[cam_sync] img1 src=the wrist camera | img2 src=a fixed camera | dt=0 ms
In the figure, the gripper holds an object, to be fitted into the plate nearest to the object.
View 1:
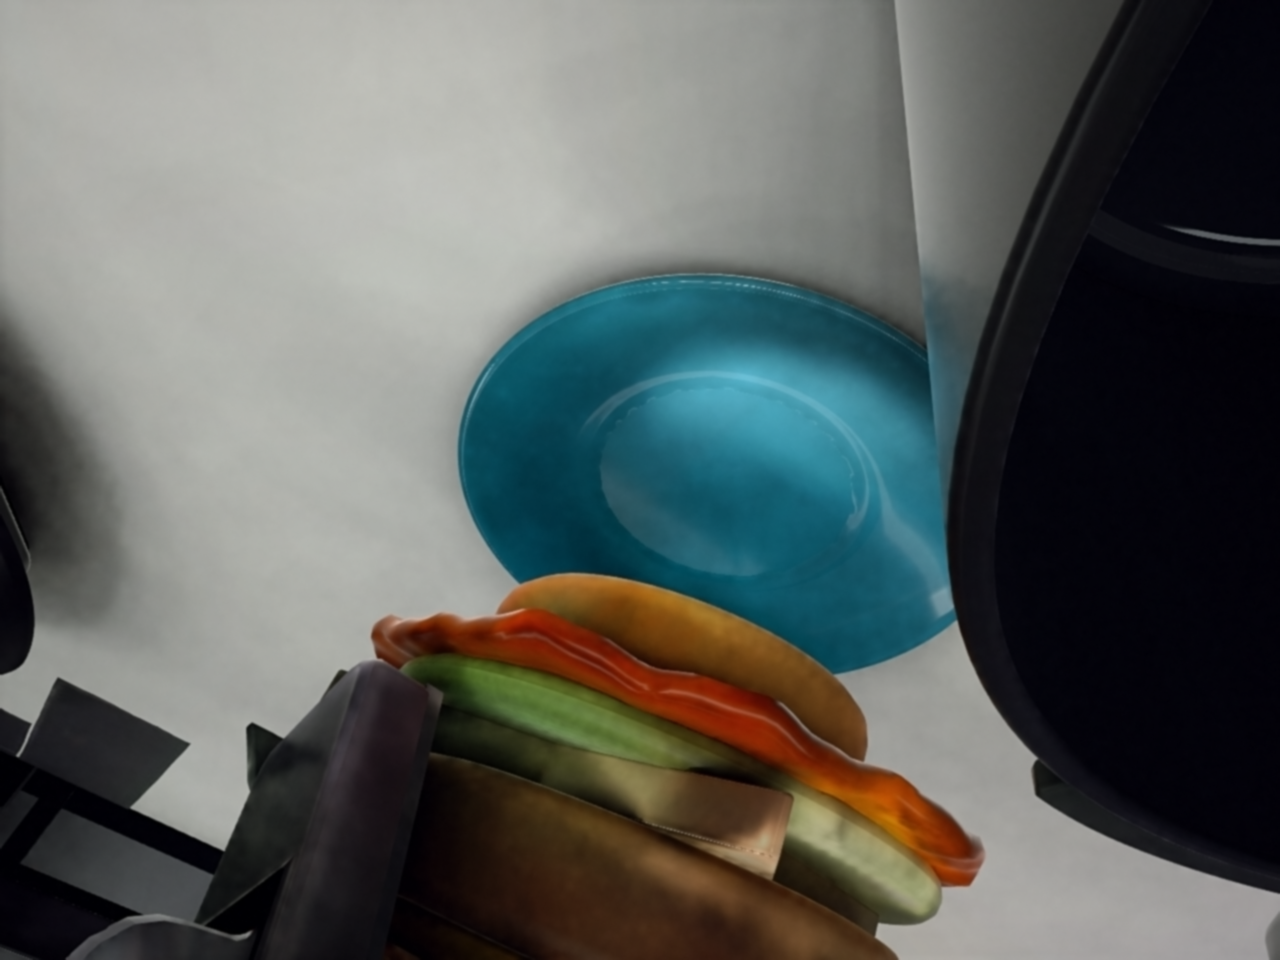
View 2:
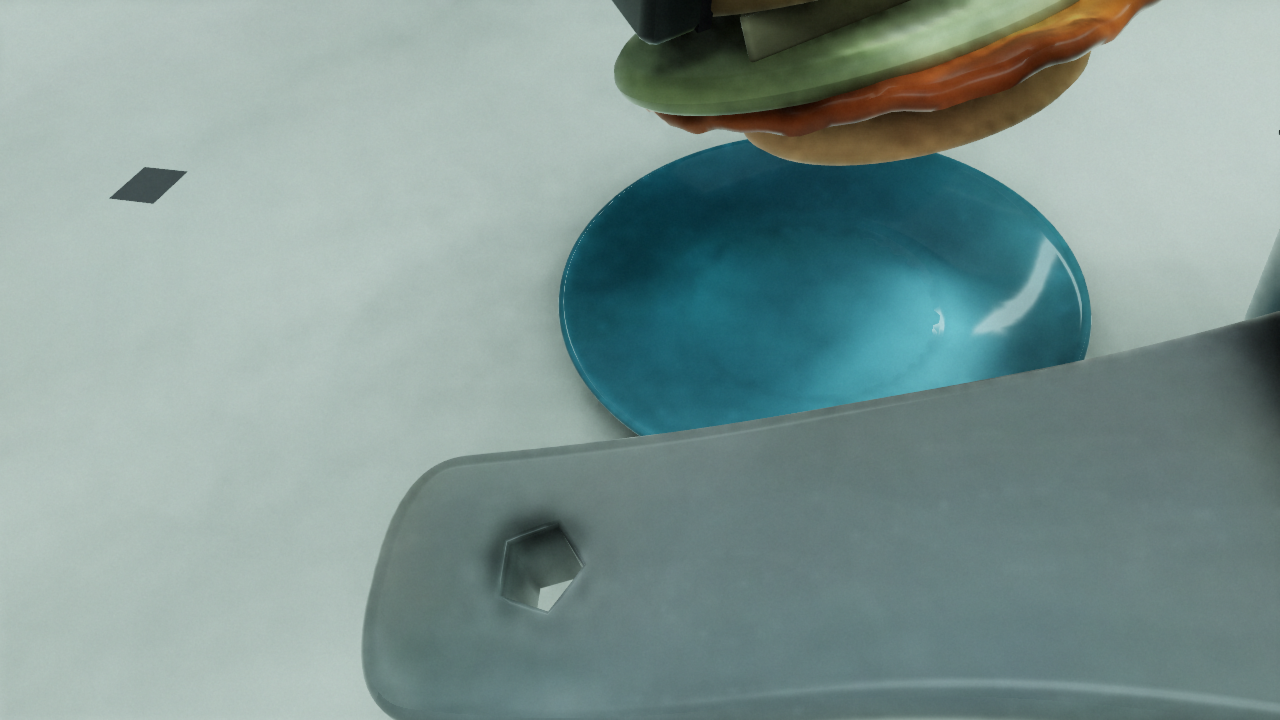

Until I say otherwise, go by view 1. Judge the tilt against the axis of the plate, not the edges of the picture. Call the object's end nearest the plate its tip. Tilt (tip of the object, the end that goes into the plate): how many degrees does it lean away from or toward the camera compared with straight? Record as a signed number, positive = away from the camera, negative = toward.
-15°

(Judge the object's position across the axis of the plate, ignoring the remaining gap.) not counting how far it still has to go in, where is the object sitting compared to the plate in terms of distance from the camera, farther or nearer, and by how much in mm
nearer, 13 mm

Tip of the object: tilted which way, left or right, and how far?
7° to the right

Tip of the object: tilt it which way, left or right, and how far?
7° to the left

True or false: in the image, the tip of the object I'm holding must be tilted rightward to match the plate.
False
